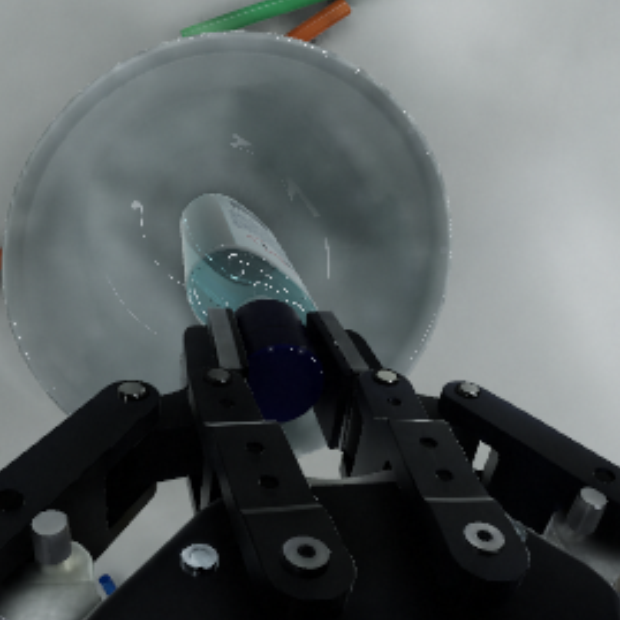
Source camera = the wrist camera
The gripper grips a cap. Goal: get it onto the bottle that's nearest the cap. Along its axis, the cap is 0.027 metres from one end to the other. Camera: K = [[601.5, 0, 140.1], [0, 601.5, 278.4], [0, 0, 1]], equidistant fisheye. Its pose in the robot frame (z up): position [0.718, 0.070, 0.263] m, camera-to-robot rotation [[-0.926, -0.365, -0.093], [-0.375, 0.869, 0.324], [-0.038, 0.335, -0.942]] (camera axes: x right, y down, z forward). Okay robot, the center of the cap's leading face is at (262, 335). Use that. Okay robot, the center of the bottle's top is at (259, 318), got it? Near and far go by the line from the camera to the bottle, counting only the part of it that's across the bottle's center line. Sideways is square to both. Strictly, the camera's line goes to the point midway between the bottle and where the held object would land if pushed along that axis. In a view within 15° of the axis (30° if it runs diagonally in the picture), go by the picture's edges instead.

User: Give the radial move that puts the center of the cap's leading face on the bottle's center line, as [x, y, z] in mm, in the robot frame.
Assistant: [-0.4, -0.6, 0.0]

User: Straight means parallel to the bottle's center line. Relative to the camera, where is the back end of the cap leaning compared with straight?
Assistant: Away from the camera

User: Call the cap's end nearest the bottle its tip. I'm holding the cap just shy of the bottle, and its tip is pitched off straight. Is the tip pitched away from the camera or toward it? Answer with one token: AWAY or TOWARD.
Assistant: TOWARD

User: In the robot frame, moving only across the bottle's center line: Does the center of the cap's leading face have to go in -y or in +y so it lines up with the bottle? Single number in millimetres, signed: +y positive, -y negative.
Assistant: -0.6

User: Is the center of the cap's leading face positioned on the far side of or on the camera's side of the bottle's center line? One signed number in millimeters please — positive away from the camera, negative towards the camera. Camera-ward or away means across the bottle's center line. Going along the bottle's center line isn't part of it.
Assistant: 0.2
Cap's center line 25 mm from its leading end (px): (278, 384)
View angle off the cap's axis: 32°
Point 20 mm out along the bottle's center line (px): (269, 347)
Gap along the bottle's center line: 11.0 mm
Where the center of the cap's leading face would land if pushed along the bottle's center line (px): (257, 320)
